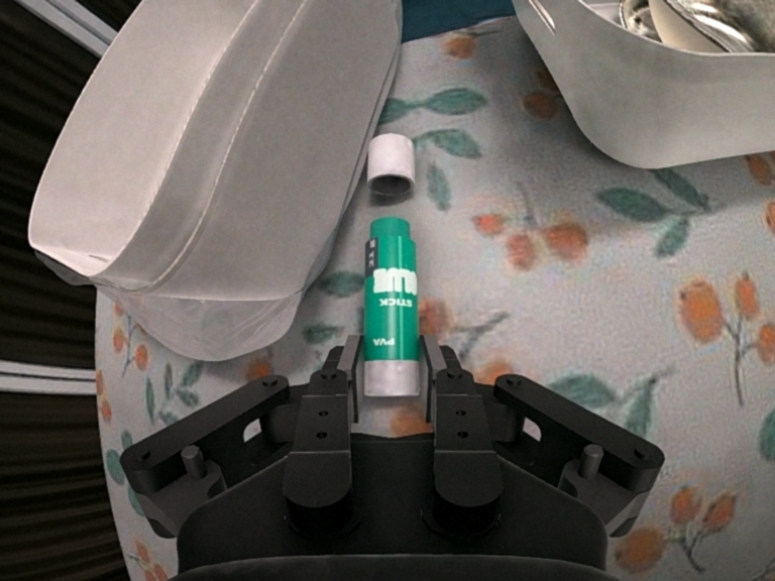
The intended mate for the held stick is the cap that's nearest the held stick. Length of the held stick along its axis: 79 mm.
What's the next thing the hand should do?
Tilt the held stick's rear end 4.4 degrees away from the camera, pivoting on its leading end. Move the held stick 2.2 mm away from the camera. Then guide it straight in.
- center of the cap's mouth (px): (390,185)
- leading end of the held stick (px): (390,225)
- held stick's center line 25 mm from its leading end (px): (390,275)
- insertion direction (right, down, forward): [0.02, -0.98, 0.19]
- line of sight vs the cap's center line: 62.5 degrees
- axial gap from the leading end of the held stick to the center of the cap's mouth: 23.1 mm
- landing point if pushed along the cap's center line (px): (390,183)
